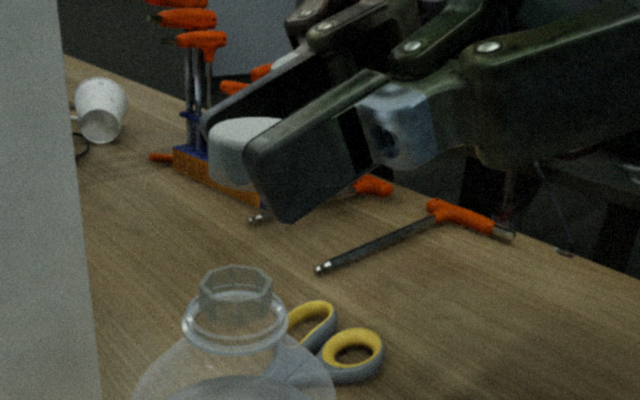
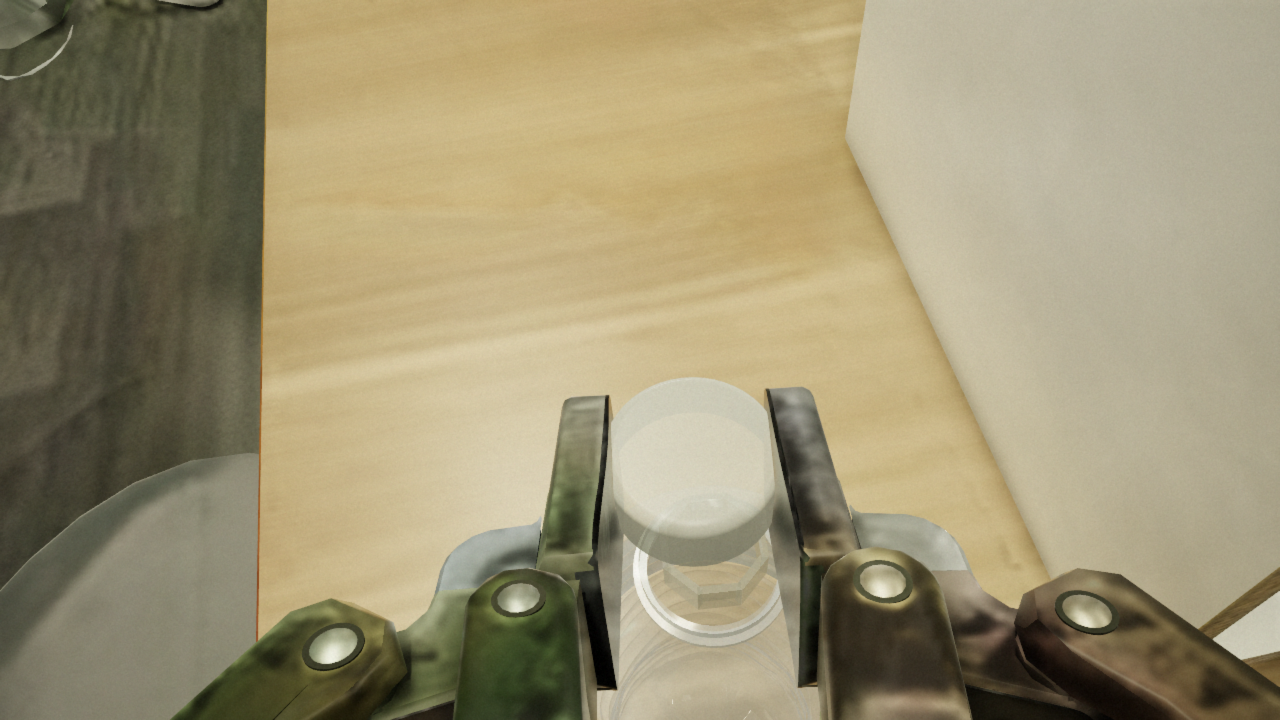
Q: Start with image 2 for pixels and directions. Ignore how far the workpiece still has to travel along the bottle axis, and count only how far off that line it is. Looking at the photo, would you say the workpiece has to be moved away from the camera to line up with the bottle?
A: Yes
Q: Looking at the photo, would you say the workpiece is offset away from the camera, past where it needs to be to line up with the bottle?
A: No
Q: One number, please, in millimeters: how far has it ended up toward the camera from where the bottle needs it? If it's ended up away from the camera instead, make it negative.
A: +5.0 mm
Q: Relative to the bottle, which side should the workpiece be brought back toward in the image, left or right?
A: Right
